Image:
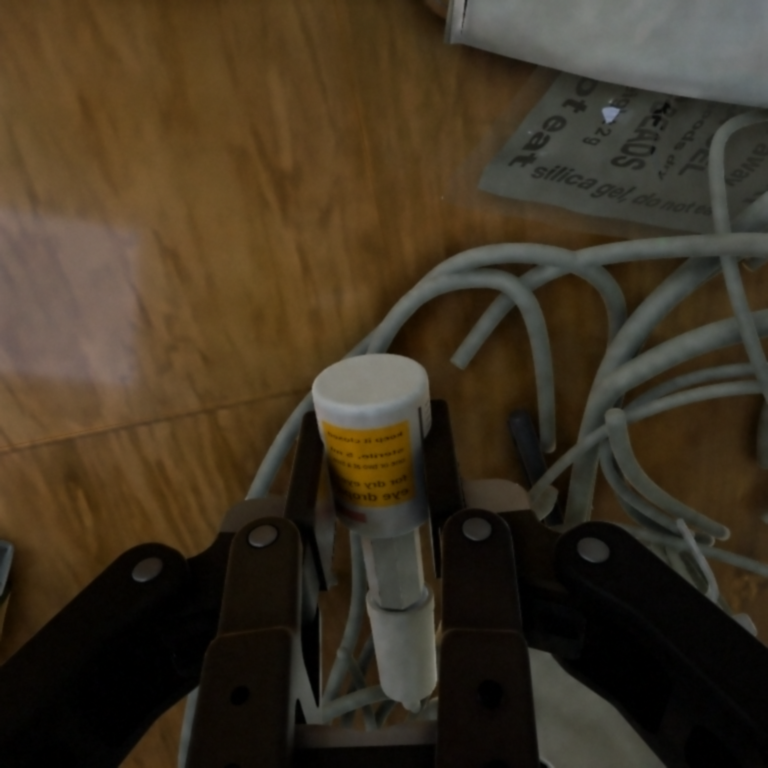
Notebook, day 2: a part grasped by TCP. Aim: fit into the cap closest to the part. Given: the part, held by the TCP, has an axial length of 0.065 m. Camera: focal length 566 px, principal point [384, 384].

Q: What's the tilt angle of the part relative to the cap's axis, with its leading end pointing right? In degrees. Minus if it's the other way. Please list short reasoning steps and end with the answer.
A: Leading end at [397, 587]
50 mm back along its center line: [376, 433]
If it were straight, that would be at [378, 410]
The difference has a component of 3.8 px left
At about 4.16 px/mm, that's 3.8 / 4.16 = 0.9 mm
Its rear end leans asin(0.9 / 50) = 1° that way, so its leading end points right
So: +1
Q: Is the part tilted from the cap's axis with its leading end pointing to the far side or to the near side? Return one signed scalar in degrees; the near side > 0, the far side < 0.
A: -15
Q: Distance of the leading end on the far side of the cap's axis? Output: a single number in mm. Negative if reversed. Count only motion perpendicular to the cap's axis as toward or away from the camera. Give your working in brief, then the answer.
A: Leading end at [397, 587], cap at [399, 594]
Gap along the axis ≈ 7.4 mm
Pushed straight in, it lands at [399, 611]
Its miss has a component of 16.8 px to the near side
Scale that way ≈ 2.16 px/mm
Offset = 16.8 / 2.16 = 7.8 mm
So: -7.8
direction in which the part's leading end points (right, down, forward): [0.10, 0.87, 0.47]
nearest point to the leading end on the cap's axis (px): [397, 571]
